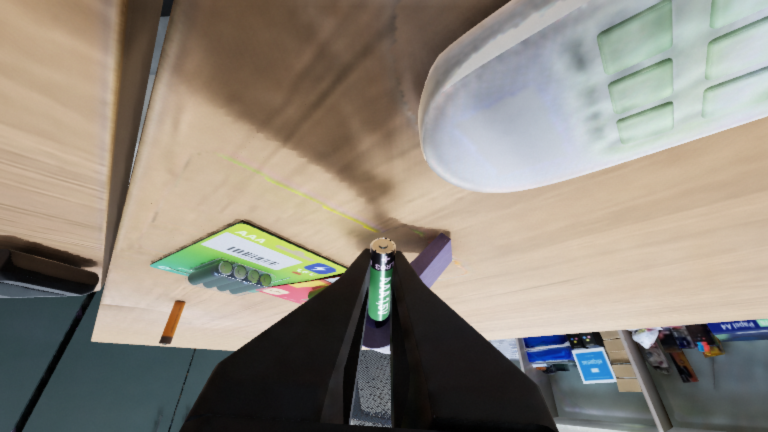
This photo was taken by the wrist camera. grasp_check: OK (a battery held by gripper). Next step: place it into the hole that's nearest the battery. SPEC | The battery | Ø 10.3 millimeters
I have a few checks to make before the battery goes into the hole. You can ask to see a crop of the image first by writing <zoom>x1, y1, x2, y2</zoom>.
<zoom>340, 260, 440, 360</zoom>
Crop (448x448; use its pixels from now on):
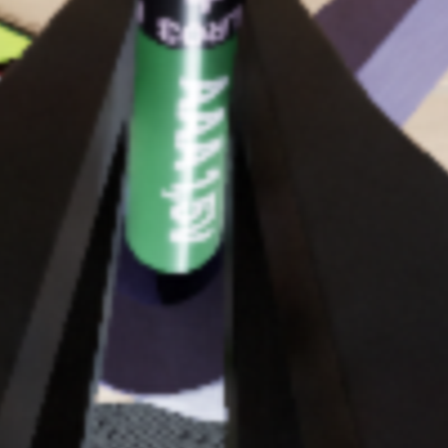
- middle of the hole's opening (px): (162, 231)
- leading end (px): (173, 233)
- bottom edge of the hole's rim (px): (161, 306)
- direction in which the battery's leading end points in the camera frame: [-0.05, 0.81, 0.59]
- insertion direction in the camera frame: [0.23, 0.49, 0.84]
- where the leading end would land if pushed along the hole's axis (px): (185, 243)
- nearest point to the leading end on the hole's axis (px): (149, 220)

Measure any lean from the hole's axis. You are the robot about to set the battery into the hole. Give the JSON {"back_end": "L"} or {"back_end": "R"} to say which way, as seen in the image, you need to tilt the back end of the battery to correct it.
{"back_end": "L"}

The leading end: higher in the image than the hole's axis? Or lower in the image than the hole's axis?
lower

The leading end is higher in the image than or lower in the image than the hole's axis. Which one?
lower

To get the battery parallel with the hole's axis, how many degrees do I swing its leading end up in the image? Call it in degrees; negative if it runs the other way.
24

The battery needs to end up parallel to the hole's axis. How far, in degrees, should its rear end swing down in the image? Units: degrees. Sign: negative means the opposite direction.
24
